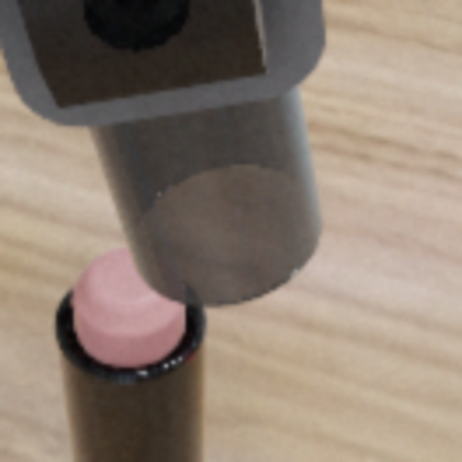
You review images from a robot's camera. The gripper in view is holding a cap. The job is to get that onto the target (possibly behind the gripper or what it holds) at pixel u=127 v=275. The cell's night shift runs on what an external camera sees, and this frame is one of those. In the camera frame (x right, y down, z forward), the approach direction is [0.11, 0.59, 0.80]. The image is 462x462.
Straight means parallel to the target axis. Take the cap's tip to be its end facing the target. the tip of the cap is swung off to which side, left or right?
right
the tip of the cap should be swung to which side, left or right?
left
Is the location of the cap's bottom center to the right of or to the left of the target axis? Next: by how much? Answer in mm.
Right, 9.7 mm
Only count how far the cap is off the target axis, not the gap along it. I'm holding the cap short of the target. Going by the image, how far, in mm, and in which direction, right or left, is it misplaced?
9.7 mm, right
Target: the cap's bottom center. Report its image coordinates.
(225,233)
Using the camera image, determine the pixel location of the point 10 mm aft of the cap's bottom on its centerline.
(206,159)
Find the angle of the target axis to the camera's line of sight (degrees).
42°
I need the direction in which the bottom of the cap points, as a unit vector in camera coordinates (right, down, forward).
[0.30, 0.57, 0.76]
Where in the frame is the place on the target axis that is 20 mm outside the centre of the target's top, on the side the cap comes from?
(118,125)
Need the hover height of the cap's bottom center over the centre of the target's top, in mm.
5.1 mm
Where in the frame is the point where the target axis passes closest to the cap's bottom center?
(125,240)
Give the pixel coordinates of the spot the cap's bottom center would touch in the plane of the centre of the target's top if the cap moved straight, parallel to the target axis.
(224,268)
